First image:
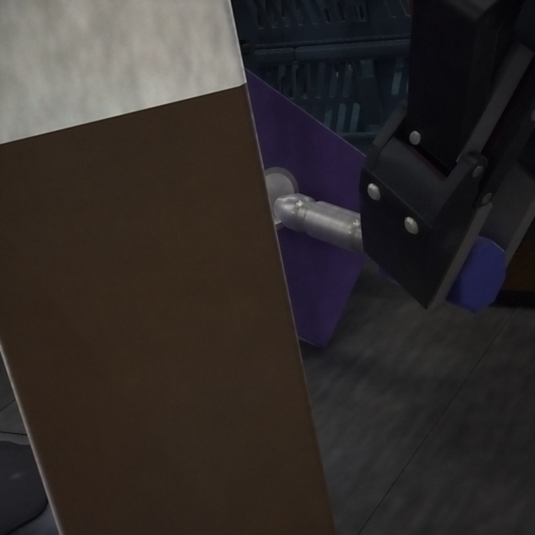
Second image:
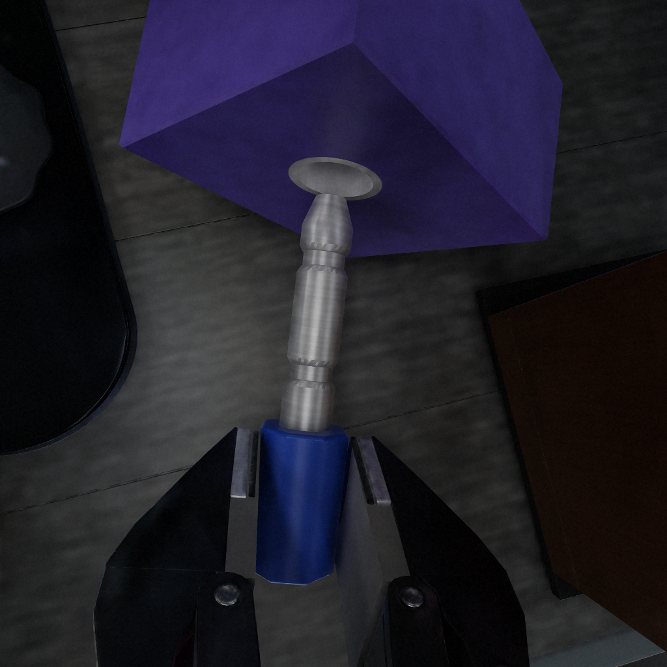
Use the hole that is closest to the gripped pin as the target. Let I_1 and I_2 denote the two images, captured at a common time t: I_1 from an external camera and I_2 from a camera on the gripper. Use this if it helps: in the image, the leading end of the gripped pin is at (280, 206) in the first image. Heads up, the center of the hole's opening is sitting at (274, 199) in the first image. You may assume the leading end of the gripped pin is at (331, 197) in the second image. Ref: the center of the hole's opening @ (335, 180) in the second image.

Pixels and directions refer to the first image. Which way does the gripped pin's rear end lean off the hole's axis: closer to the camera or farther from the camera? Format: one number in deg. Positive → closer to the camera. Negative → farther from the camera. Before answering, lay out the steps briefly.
If it were straight, the gripped pin would be seen about 39° from end-on
It's seen about 45° from end-on
Its rear end leans 45 - 39 = 6° farther from the camera, so its leading end points closer to the camera
Final answer: -6

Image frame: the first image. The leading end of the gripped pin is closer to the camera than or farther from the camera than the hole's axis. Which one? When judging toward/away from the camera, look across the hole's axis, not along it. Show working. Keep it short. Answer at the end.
The first image: leading end at (280, 206), hole at (274, 199)
The second image: leading end at (331, 197), hole at (335, 180)
Let g be the gap along the axis, d the offset away from the first image's camera, and s the offset downward in the first image
s ≈ 1.8 mm
In the first image it looks 2.7 mm out along the axis: 0.63 g + 0.78 d = 2.7
In the second image it looks 3.9 mm out along the axis: 0.91 g + 0.21 d + 0.35 s = 3.9
Solving: g = 3.4 mm, d = 0.7 mm
Final answer: Farther

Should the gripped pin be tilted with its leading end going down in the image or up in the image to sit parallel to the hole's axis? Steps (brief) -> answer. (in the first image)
Leading end at (280, 206)
50 mm back along its center line: (390, 244)
If it were straight, that would be at (383, 230)
The difference has a component of 12.4 px down in the image
At about 3.32 px/mm, that's 12.4 / 3.32 = 3.7 mm
Its rear end leans asin(3.7 / 50) = 4° that way, so its leading end points up in the image
Final answer: Down
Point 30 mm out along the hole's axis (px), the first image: (331, 212)
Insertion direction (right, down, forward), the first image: [-0.60, -0.19, 0.77]
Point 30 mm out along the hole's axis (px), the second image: (315, 307)
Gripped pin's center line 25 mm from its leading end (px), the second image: (318, 303)
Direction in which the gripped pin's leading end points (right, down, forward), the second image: [0.11, -0.99, 0.01]
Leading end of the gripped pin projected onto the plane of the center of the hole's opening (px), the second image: (333, 183)
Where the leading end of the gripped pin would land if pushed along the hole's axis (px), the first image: (274, 204)

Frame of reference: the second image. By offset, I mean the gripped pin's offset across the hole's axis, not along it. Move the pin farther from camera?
No
